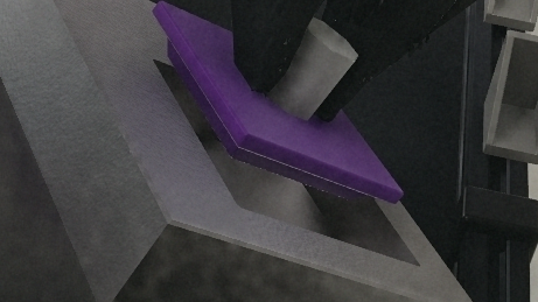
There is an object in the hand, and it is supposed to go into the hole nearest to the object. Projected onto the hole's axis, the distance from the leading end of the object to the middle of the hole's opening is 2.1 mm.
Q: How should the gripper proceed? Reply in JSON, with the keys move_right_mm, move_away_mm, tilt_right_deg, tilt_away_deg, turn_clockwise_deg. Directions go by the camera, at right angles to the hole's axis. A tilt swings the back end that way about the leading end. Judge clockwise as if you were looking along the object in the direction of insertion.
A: {"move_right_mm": 10.0, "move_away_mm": -1.4, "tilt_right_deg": -2, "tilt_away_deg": 0, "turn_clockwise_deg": 3}
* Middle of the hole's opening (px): (285, 162)
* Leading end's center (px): (257, 128)
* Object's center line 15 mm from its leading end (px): (295, 80)
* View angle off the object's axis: 71 degrees
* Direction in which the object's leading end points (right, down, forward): [-0.58, 0.73, 0.36]
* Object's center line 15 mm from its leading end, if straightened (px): (294, 78)
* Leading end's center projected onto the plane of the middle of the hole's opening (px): (253, 135)
